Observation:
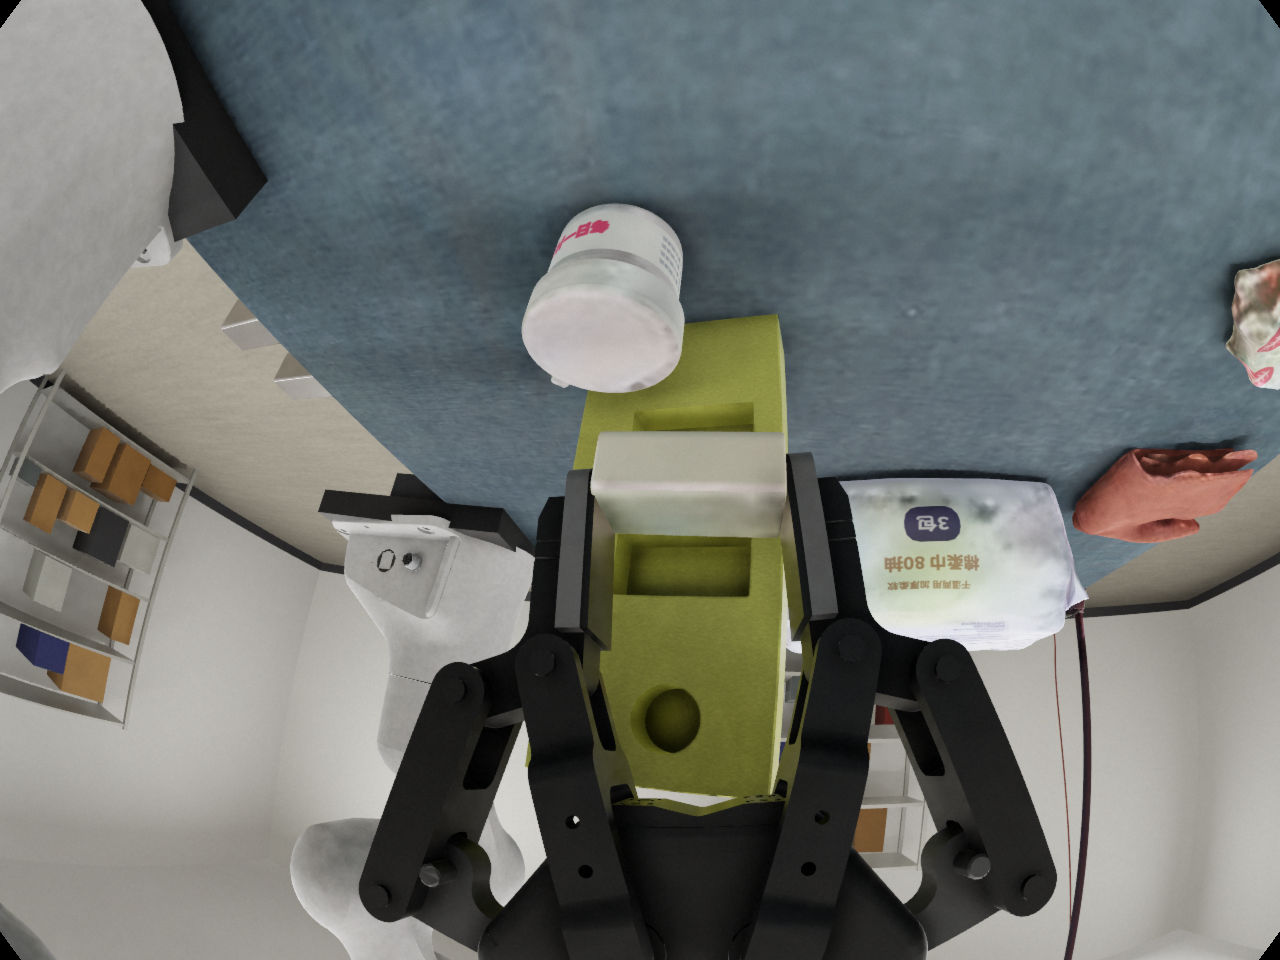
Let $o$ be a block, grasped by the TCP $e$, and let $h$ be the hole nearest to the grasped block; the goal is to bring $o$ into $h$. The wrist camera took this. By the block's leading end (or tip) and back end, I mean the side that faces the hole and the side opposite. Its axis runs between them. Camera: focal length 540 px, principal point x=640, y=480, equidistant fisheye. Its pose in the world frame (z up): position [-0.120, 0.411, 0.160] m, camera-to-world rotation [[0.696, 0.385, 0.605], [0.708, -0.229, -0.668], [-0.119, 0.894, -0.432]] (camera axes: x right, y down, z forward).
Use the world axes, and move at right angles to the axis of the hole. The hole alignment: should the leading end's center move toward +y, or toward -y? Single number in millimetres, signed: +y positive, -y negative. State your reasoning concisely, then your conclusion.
Move to the right ≈ -15.4 mm, along [0.44, 0.89, -0.12]
Move toward the bottom of the picture ≈ -1.9 mm, along [0.06, 0.11, 0.99]
y: -15.4 × 0.89 + -1.9 × 0.11 = -13.9 mm
Final answer: -13.9
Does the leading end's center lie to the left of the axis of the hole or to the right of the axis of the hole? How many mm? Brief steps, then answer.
Leading end at x=696, y=509, hole at x=680, y=563
Gap along the axis ≈ 44.0 mm
Pushed straight in, it lands at x=726, y=563
Its miss has a component of 46.3 px to the right
Scale that way ≈ 3.02 px/mm
Offset = 46.3 / 3.02 = 15.3 mm
Final answer: Right, 15.3 mm
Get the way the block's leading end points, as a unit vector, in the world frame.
[0.82, -0.57, 0.02]
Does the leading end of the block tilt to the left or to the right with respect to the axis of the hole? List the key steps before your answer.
Leading end at x=696, y=509
20 mm back along its center line: x=690, y=470
If it were straight, that would be at x=676, y=472
The difference has a component of 13.8 px to the right
At about 4.51 px/mm, that's 13.8 / 4.51 = 3.1 mm
Its back end leans asin(3.1 / 20) = 9° that way, so its leading end points to the left
Final answer: Left
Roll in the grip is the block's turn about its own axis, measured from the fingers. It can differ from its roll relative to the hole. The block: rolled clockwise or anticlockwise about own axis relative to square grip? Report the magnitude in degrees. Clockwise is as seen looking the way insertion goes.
Clockwise, 6°
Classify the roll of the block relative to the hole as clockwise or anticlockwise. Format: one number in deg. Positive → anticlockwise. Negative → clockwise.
1
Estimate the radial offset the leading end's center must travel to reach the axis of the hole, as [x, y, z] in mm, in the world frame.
[-6.9, -13.9, 0.0]
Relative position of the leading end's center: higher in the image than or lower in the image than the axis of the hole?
Lower
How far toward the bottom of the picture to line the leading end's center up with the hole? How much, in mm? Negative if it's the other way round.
-1.9
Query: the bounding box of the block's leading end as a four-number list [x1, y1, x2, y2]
[613, 480, 778, 540]
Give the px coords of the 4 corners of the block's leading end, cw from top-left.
x=620, y=480, x=778, y=482, x=778, y=540, x=613, y=535
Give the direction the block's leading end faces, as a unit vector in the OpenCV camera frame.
[0.16, 0.47, 0.87]
